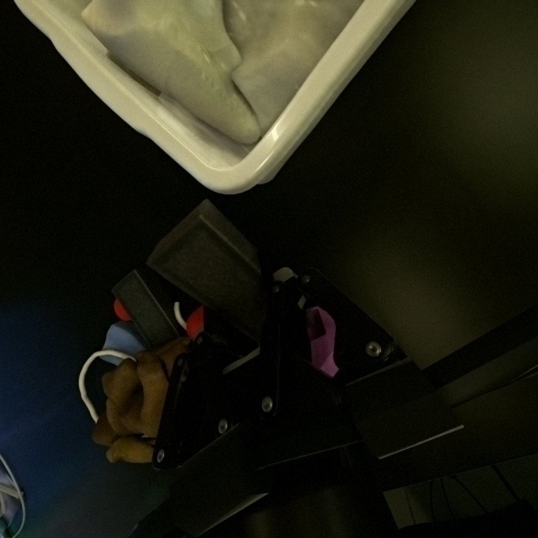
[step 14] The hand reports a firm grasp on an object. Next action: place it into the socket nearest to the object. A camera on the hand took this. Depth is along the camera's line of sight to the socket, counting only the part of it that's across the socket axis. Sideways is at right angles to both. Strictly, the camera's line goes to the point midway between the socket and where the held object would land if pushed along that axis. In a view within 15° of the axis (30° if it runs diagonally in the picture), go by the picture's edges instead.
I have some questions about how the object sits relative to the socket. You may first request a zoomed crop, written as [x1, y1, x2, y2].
[120, 200, 380, 460]
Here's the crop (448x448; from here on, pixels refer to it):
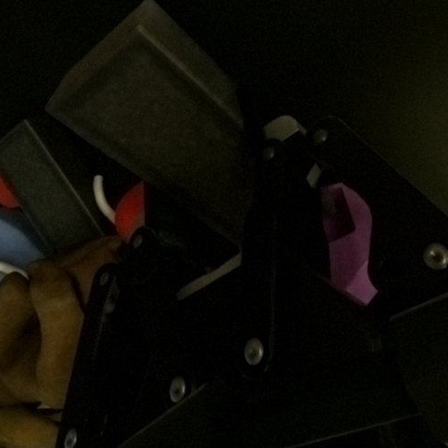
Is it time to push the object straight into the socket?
No. Swing the object's tail end 5° to the right and 2° away from the viewer, pivoting on its leading end. Move the object 3 mm toward the viewer. Then slide it straight in.
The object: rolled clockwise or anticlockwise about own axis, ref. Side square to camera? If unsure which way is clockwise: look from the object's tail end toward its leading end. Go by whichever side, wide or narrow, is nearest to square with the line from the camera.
Clockwise
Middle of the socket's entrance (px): [304, 228]
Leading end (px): [291, 215]
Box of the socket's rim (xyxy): [261, 185, 356, 273]
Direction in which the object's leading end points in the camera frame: [0.62, 0.61, 0.49]
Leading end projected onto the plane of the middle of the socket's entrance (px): [301, 225]
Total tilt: 6°
